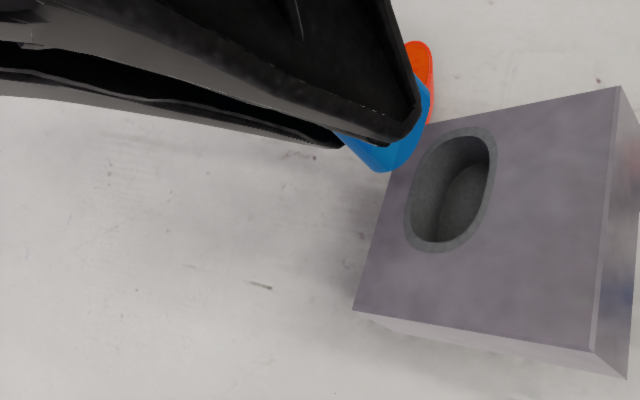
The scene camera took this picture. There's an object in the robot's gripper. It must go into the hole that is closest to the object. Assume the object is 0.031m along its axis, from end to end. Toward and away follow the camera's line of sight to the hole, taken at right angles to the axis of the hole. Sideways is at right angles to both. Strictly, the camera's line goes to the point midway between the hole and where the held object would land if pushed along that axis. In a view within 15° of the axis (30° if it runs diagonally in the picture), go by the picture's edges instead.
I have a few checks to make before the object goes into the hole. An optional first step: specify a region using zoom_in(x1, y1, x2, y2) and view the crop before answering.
zoom_in(230, 20, 530, 320)
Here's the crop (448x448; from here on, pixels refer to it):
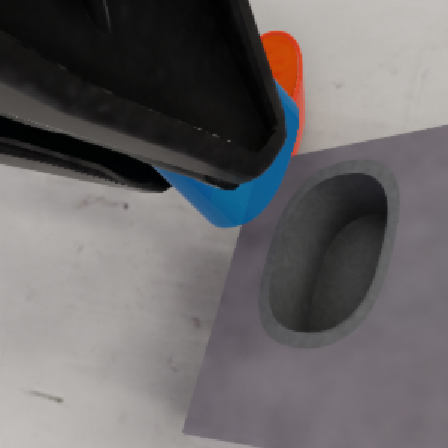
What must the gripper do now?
Swing the object's rear end 2 degrees toward the bottom of the picture, pivoting on its leading end. Move the object 2.3 mm toward the bottom of the picture and 6.2 mm toward the viewer. Then guide it straight in.
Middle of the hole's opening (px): (326, 249)
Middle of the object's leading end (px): (252, 161)
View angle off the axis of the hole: 43 degrees
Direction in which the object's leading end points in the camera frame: [0.65, 0.49, 0.59]
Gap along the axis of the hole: 21.8 mm
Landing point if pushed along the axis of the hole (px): (317, 224)
